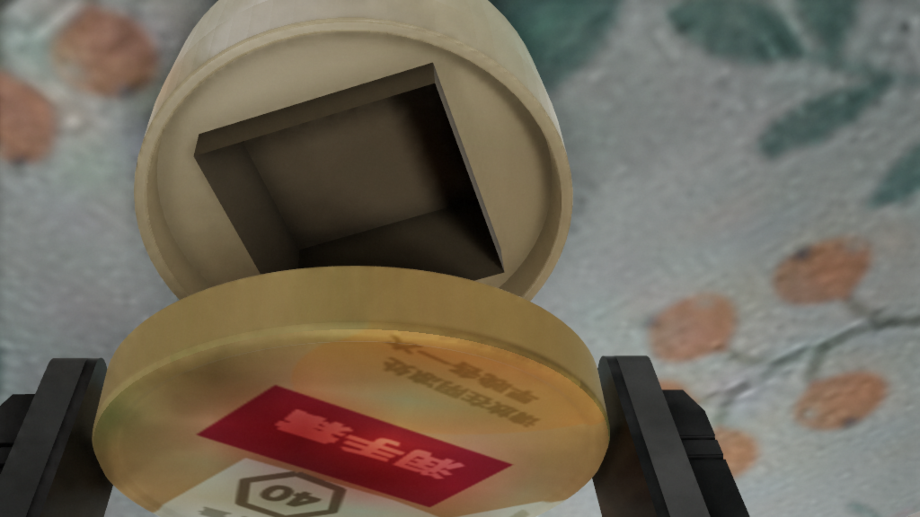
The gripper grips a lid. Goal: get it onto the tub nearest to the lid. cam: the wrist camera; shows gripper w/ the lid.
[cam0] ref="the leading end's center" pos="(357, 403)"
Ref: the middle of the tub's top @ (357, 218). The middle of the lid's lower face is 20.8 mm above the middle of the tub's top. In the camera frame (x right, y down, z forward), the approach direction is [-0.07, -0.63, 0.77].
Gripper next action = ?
Swing the lid's back end 15 degrees towards the camera, pivoting on its leading end. Shift the lid 19.8 mm towards the camera. Then guide it straight on.
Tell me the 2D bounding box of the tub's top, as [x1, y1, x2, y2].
[136, 21, 572, 371]
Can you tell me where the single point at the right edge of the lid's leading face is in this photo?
(594, 403)
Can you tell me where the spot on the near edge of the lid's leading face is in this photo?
(360, 263)
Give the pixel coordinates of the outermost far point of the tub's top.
(355, 374)
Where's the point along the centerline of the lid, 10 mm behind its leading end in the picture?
(356, 464)
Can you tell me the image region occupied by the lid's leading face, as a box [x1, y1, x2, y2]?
[104, 264, 597, 499]
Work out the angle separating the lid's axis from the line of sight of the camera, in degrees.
62 degrees
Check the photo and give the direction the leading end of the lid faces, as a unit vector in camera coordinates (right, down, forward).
[-0.05, -0.81, 0.58]
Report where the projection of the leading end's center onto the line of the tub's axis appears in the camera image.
(355, 306)
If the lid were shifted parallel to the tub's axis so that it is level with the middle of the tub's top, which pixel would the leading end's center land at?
(358, 312)
